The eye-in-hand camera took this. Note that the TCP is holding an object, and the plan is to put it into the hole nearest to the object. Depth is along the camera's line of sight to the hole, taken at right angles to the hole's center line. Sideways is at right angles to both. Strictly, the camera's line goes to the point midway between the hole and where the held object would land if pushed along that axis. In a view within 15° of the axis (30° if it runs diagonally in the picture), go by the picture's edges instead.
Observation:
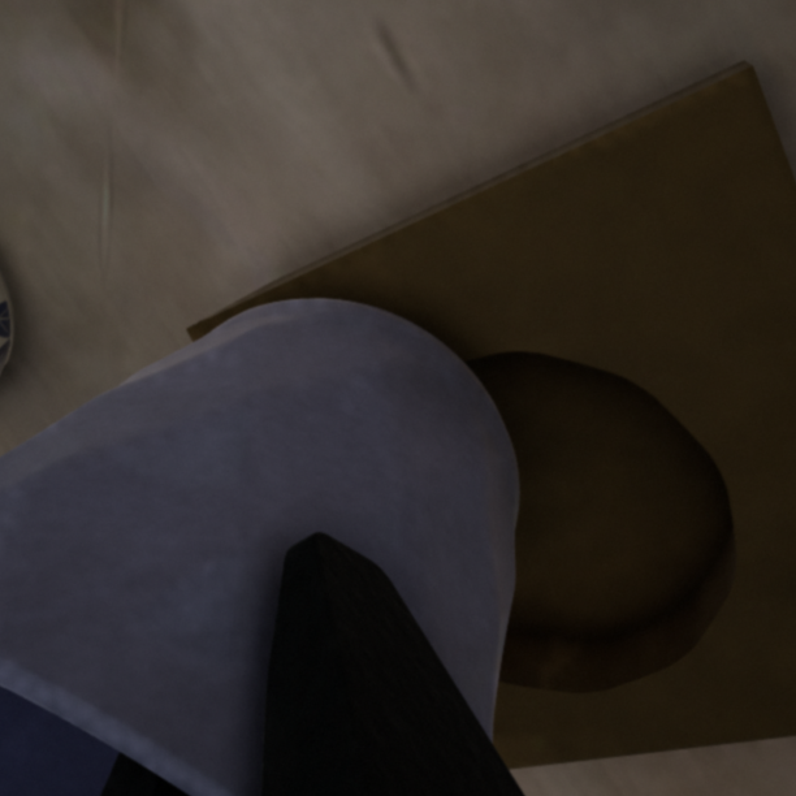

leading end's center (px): [339, 464]
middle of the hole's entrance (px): [529, 533]
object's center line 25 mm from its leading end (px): [293, 536]
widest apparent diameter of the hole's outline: 396 px
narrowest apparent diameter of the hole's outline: 327 px
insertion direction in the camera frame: [0.35, -0.35, 0.87]
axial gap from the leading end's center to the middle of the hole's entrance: 5.7 mm
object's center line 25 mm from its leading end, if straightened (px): [283, 527]
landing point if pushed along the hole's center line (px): [350, 452]
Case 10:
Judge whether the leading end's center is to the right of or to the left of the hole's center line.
left
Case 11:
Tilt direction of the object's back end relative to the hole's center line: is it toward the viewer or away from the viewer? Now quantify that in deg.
1.2° away
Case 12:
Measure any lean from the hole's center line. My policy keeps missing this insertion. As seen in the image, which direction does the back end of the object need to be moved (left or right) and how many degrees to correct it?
Left, 5.0 degrees
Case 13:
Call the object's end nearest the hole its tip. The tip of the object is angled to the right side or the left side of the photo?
It is angled to the left side.
